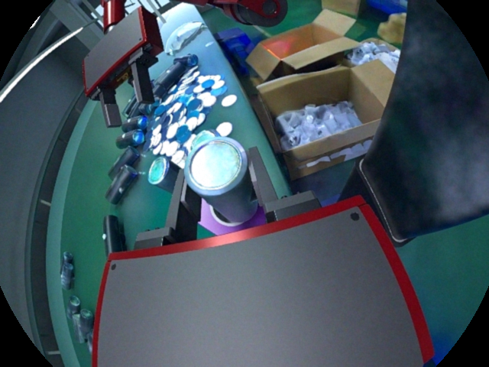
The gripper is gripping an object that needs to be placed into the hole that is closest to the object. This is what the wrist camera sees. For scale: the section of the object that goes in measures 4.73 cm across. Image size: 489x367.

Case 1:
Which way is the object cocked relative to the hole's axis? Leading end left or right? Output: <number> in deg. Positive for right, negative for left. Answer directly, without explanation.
4
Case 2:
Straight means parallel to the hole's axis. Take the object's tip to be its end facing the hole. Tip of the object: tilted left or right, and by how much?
Right by 4°
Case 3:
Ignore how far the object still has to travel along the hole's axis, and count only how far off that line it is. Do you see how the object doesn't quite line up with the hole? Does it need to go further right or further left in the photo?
It needs to go further left.
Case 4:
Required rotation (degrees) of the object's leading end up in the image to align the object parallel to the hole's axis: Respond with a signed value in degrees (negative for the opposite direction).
6
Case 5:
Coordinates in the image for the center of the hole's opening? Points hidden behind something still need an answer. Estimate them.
[231, 204]
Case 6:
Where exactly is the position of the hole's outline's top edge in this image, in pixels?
[231, 185]
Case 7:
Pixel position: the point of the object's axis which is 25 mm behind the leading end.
[235, 198]
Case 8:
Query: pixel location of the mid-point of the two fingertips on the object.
[222, 171]
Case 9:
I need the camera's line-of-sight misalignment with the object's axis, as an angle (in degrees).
18
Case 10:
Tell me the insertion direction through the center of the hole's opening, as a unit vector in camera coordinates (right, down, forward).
[0.06, 0.26, 0.96]
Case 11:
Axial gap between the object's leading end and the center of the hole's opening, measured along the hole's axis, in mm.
Can't tell exactly when looking along the axis: roughly 0 to 19 mm. A side view would help.
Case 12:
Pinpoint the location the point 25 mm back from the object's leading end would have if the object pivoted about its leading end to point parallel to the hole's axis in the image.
[237, 200]
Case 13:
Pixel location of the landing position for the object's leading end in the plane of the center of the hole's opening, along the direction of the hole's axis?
[239, 204]
